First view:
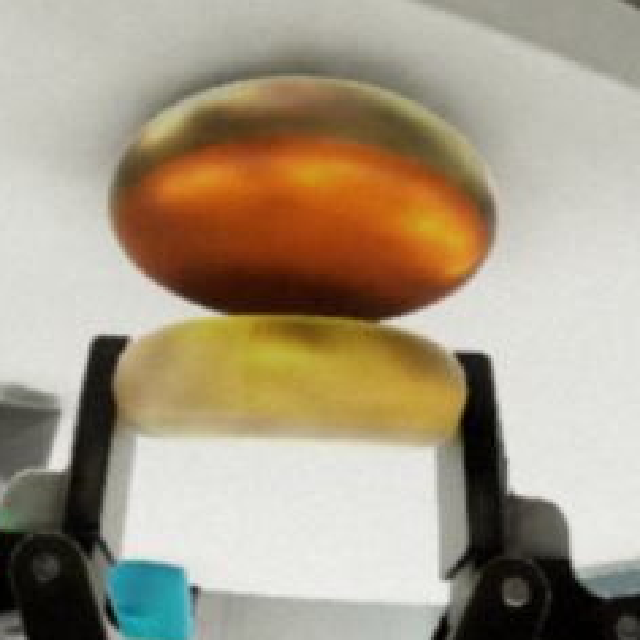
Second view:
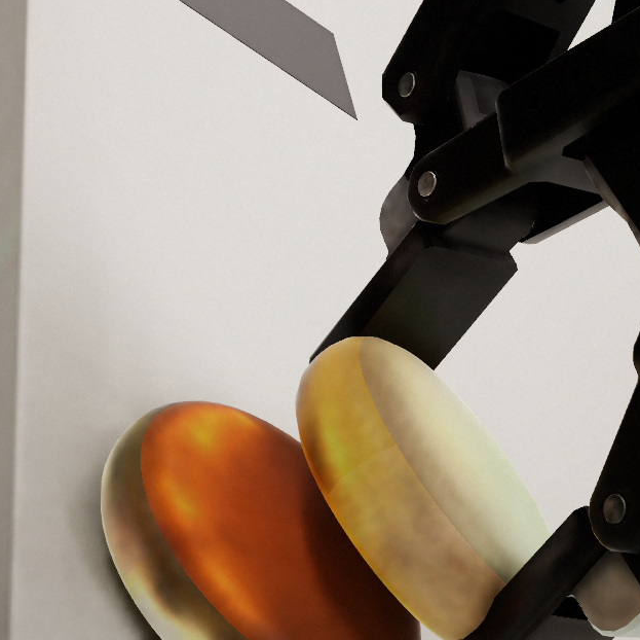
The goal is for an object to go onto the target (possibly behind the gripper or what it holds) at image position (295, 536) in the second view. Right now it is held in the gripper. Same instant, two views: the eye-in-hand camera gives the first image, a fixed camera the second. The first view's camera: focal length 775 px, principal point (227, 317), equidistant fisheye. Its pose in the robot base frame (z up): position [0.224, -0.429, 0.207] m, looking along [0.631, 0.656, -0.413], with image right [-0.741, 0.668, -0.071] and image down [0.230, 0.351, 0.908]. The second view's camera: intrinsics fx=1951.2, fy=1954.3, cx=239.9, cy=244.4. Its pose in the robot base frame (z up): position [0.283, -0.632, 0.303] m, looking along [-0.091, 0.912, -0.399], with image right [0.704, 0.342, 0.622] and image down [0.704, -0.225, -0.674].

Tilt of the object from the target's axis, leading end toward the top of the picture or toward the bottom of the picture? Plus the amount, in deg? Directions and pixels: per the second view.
up, 7°

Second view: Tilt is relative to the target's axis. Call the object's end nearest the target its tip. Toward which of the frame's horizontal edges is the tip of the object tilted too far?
Toward the top edge

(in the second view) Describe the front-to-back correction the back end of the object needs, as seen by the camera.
Leaning toward the camera

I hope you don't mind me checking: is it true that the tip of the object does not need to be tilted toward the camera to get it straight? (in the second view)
Yes

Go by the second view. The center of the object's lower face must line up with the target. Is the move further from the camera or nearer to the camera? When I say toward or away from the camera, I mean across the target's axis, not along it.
nearer

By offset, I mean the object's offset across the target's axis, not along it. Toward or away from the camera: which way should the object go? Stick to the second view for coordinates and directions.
Toward the camera

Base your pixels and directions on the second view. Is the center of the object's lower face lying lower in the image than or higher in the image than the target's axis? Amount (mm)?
lower, 9.6 mm

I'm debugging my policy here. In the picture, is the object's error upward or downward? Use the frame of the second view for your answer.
Downward
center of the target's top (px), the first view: (298, 262)
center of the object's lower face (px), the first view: (296, 341)
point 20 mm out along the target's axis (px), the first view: (293, 375)
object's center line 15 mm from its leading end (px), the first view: (292, 424)
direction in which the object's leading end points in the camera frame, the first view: [0.06, -0.98, 0.21]
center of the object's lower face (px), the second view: (389, 525)
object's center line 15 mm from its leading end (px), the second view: (457, 475)
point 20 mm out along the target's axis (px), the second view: (373, 461)
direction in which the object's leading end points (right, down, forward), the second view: [-0.76, 0.60, 0.25]
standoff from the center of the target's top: 7.1 mm
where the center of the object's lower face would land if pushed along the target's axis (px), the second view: (362, 551)
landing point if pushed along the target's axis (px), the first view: (297, 306)

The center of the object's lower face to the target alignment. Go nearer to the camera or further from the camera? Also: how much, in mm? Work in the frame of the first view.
nearer, 17.0 mm

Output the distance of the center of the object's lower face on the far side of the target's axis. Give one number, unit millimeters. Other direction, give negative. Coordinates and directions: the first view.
17.0
